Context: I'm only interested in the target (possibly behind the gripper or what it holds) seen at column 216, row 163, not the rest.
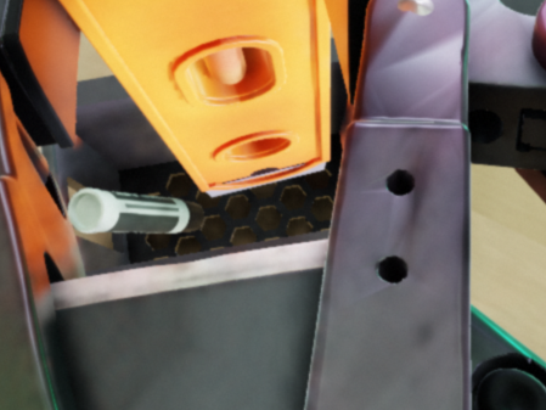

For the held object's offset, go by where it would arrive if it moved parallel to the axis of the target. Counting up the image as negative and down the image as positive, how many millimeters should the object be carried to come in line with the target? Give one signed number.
-7.3 mm
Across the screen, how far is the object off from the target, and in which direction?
19.2 mm to the right
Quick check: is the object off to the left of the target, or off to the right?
It's off to the right.
